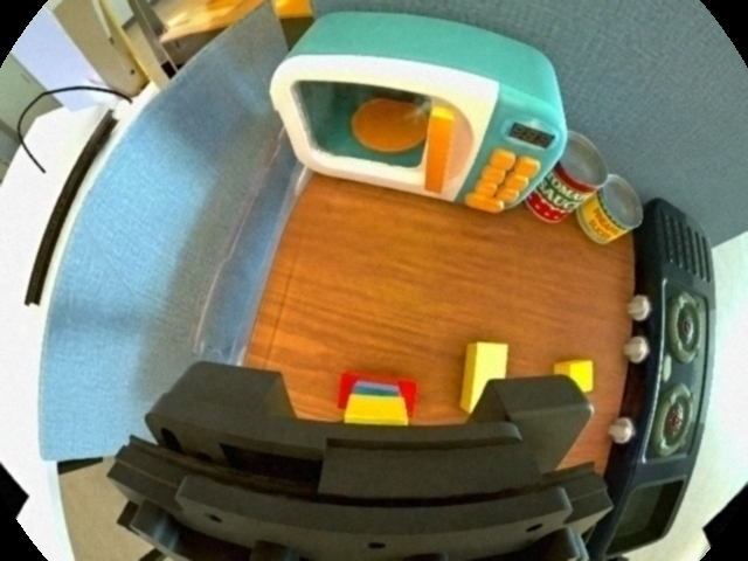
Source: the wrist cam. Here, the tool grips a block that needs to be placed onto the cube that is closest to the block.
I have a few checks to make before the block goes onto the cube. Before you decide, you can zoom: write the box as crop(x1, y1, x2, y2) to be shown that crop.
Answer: crop(310, 350, 430, 470)
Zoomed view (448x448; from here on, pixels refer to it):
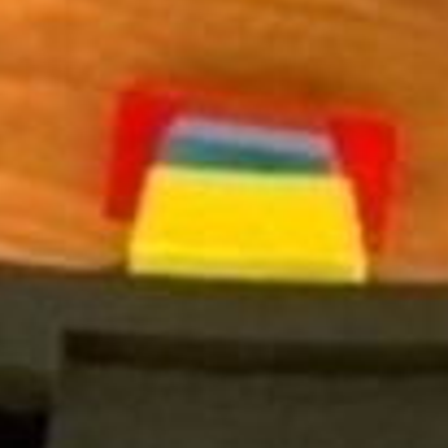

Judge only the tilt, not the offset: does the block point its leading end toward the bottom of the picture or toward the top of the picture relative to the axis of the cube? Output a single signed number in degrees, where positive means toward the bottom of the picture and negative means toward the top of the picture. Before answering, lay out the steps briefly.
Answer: Leading end at [242, 255]
10 mm back along its center line: [241, 284]
If it were straight, that would be at [241, 271]
The difference has a component of 13.2 px toward the bottom of the picture
At about 6.42 px/mm, that's 13.2 / 6.42 = 2.1 mm
Its back end leans asin(2.1 / 10) = 12° that way, so its leading end points toward the top of the picture
So: -12

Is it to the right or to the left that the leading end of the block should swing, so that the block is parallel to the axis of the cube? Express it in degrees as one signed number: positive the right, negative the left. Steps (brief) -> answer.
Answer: Leading end at [242, 255]
10 mm back along its center line: [241, 284]
If it were straight, that would be at [241, 271]
The difference has a component of 0.4 px to the right
At about 6.91 px/mm, that's 0.4 / 6.91 = 0.1 mm
Its back end leans asin(0.1 / 10) = 1° that way, so its leading end points to the left
So: 1

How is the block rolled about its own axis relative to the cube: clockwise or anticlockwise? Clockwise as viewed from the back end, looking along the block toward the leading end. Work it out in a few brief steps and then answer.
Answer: Across its leading end, its midline runs from [142, 248] to [342, 259]
Matched to the cube, that would run from [143, 242] to [341, 265]
So it's rolled about 4° anticlockwise
So: anticlockwise
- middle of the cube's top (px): [238, 232]
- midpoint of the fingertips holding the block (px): [232, 288]
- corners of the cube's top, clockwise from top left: [159, 134], [340, 157], [315, 325], [136, 302]
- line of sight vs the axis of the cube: 13°
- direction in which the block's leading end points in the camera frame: [0.01, 0.02, 1.00]
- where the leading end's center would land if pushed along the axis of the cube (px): [243, 242]
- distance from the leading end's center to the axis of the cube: 2.0 mm
